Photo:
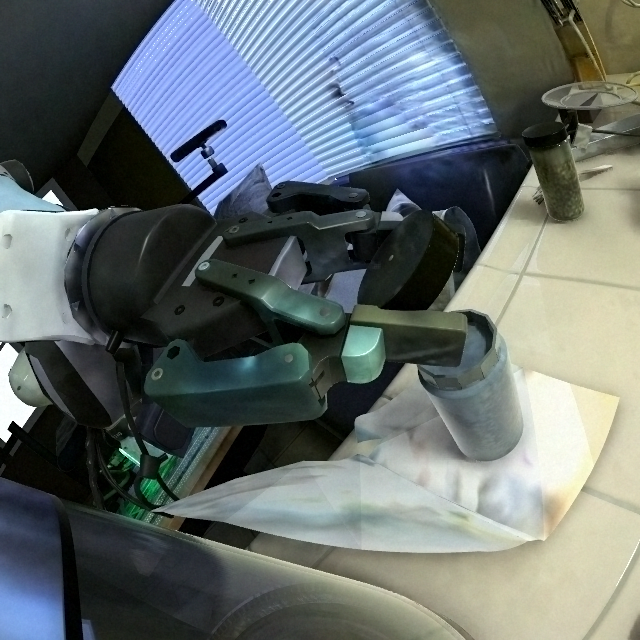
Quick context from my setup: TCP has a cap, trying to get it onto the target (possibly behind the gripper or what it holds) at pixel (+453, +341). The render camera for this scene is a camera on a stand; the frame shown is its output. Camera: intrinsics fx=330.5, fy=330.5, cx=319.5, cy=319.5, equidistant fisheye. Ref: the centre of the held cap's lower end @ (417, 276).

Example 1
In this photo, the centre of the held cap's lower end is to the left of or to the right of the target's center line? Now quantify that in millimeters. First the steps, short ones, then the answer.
Lower end at (417, 276), target at (453, 341)
Gap along the axis ≈ 35.0 mm
Pushed straight on, it lands at (447, 338)
Its miss has a component of 4.7 px to the left
Scale that way ≈ 2.32 px/mm
Offset = 4.7 / 2.32 = 2.0 mm
So: left, 2.0 mm

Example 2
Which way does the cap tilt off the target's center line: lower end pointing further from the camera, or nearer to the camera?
nearer

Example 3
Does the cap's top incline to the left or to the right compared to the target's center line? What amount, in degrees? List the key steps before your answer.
Lower end at (417, 276)
10 mm back along its center line: (396, 261)
If it were straight, that would be at (406, 255)
The difference has a component of 12.0 px to the left
At about 2.78 px/mm, that's 12.0 / 2.78 = 4.3 mm
Its top leans asin(4.3 / 10) = 25° that way, so its lower end points to the right
So: left, 25 degrees

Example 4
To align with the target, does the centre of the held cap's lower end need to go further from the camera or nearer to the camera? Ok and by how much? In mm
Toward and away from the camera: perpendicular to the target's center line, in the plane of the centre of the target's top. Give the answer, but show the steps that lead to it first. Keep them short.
Lower end at (417, 276), target at (453, 341)
Gap along the axis ≈ 35.0 mm
Pushed straight on, it lands at (447, 338)
Its miss has a component of 4.6 px further from the camera
Scale that way ≈ 1.64 px/mm
Offset = 4.6 / 1.64 = 2.8 mm
So: nearer, 2.8 mm
